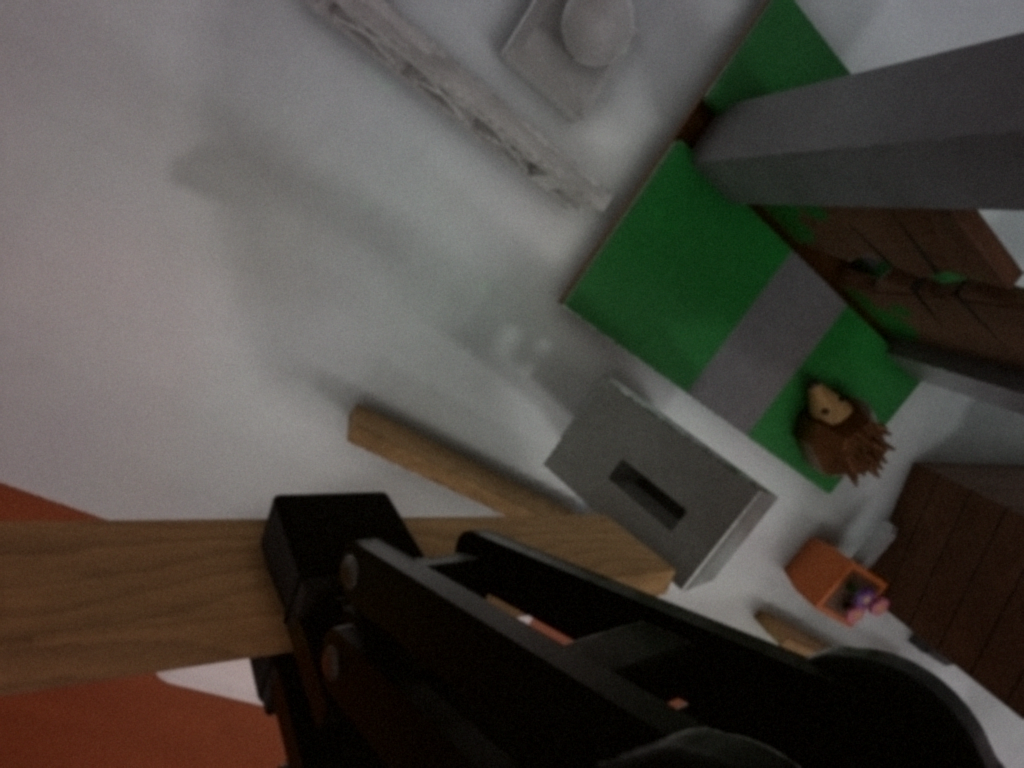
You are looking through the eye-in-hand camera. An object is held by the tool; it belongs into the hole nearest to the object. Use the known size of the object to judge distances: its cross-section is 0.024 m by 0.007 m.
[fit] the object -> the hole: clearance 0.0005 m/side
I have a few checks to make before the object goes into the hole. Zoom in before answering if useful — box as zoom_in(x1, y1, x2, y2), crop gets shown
zoom_in(530, 350, 900, 720)
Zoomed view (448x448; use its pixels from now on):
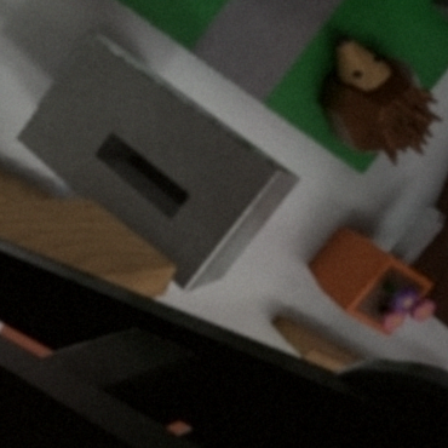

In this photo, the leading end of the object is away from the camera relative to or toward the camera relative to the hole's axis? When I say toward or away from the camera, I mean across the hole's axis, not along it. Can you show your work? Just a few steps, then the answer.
Leading end at [126, 245], hole at [140, 174]
Gap along the axis ≈ 30.1 mm
Pushed straight in, it lands at [168, 240]
Its miss has a component of 26.8 px toward the camera
Scale that way ≈ 4.08 px/mm
Offset = 26.8 / 4.08 = 6.6 mm
Final answer: Toward

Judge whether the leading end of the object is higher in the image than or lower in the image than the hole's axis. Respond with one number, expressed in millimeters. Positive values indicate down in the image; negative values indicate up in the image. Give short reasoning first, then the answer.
Leading end at [126, 245], hole at [140, 174]
Gap along the axis ≈ 30.1 mm
Pushed straight in, it lands at [168, 240]
Its miss has a component of 65.4 px down in the image
Scale that way ≈ 4.25 px/mm
Offset = 65.4 / 4.25 = 15.4 mm
Final answer: 15.4

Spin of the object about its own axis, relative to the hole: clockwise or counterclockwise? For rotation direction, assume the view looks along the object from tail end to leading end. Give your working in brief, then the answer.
Across its leading end, its midline runs from [120, 260] to [132, 229]
Matched to the hole, that would run from [118, 258] to [134, 231]
So it's rolled about 10° counterclockwise
Final answer: Counterclockwise

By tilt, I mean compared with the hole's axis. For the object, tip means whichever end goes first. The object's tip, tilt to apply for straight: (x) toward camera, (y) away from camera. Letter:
y

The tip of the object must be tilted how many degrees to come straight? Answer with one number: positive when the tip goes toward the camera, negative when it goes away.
-21°

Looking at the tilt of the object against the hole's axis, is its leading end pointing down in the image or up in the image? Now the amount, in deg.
Up, 2 deg
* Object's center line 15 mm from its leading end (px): [72, 249]
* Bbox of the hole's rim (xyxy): [93, 130, 191, 220]
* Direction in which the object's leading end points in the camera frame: [0.79, 0.14, 0.59]
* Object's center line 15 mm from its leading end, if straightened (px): [97, 248]
